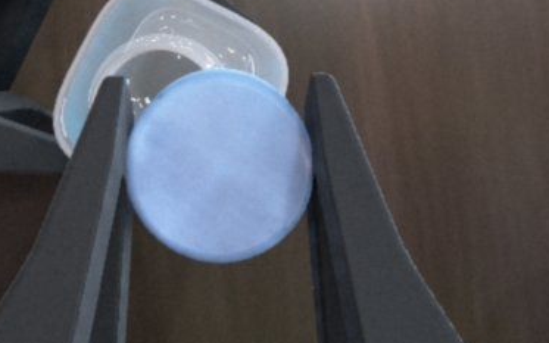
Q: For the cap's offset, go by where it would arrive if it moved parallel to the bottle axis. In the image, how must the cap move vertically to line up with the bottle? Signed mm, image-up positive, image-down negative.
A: +5.7 mm

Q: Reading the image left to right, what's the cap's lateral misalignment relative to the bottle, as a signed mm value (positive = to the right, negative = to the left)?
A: +12.4 mm

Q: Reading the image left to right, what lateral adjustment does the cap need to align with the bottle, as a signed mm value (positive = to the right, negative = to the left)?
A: -12.4 mm

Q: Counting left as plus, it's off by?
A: -12.4 mm
